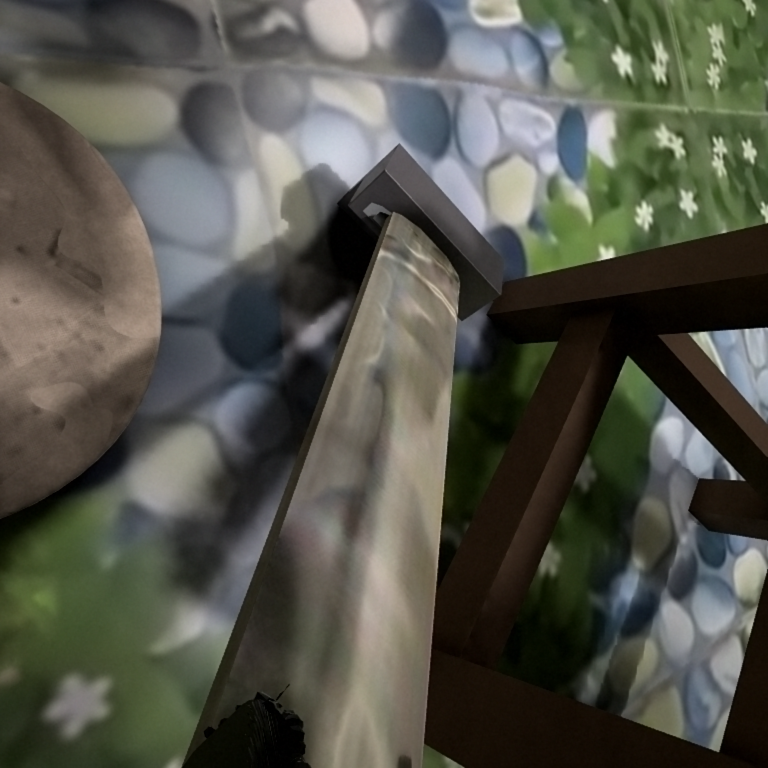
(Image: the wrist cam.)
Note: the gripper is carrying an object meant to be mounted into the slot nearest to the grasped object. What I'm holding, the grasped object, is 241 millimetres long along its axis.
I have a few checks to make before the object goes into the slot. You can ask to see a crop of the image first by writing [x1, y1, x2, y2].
[210, 170, 580, 540]
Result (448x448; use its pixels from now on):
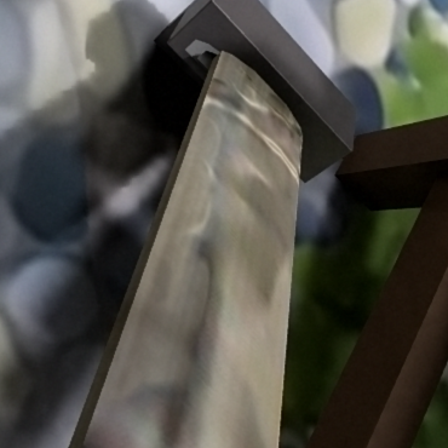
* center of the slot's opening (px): (246, 93)
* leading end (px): (262, 95)
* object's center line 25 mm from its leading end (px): (257, 122)
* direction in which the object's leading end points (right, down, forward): [0.14, -0.58, 0.80]
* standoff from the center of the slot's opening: 7.3 mm
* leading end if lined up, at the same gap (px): (243, 102)
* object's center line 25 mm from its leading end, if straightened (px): (253, 127)
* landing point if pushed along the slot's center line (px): (265, 87)
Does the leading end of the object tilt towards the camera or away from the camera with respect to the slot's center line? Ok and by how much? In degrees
5 deg away
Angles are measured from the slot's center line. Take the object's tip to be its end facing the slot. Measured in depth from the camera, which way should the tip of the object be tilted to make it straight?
Toward the camera
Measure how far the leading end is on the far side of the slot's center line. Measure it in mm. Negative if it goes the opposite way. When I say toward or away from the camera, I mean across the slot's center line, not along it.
-5.4
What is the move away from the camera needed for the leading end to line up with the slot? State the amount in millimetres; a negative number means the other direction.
5.4
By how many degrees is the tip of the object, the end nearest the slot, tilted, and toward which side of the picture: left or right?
2° to the left
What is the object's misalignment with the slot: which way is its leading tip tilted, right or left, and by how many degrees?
Left, 2 degrees
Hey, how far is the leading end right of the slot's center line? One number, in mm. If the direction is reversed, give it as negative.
6.2
